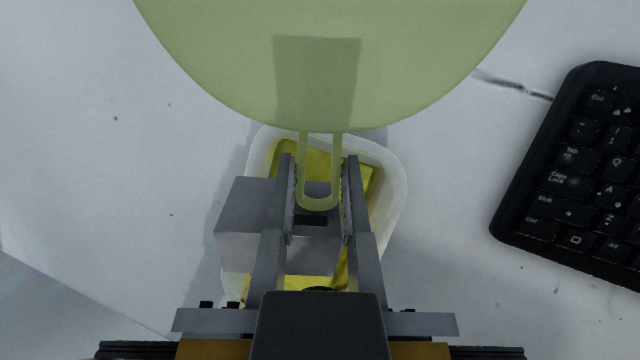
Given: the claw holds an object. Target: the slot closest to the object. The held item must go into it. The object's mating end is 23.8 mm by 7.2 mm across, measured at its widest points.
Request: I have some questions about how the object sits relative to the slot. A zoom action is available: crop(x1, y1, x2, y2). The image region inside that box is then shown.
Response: crop(190, 40, 400, 250)
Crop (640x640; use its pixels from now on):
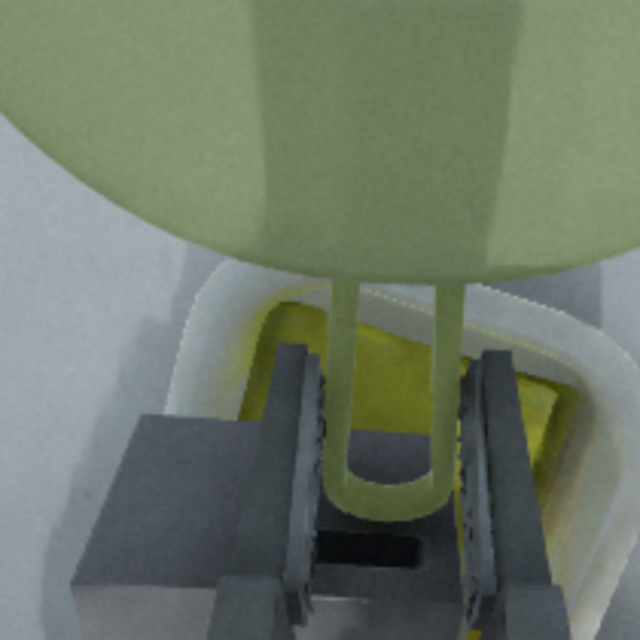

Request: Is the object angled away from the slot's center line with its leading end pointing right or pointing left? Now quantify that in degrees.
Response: 4 degrees right

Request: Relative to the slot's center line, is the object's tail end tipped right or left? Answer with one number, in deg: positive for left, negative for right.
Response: 4

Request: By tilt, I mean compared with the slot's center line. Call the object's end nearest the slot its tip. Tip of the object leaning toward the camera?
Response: No

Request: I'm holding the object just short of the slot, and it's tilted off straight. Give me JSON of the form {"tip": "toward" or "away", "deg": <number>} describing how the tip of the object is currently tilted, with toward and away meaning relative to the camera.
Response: {"tip": "away", "deg": 6}

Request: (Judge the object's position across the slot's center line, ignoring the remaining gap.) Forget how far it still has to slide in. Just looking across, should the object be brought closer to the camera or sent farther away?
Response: closer

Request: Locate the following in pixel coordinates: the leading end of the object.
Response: (386, 510)

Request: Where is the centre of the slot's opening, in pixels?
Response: (356, 548)

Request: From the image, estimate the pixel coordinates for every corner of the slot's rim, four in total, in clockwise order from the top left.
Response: (290, 528), (422, 536), (424, 569), (285, 561)

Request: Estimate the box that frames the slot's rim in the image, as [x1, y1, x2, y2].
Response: [285, 528, 424, 569]

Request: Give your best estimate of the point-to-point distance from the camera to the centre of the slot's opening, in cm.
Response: 13.7 cm

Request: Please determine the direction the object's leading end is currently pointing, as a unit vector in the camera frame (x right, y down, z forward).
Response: [-0.04, 0.71, 0.70]

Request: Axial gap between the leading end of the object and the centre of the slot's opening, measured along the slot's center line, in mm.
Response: 1.8 mm

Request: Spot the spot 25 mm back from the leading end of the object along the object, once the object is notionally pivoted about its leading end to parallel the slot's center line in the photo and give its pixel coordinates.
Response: (401, 405)

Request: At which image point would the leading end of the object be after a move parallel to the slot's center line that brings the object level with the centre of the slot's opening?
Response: (385, 517)
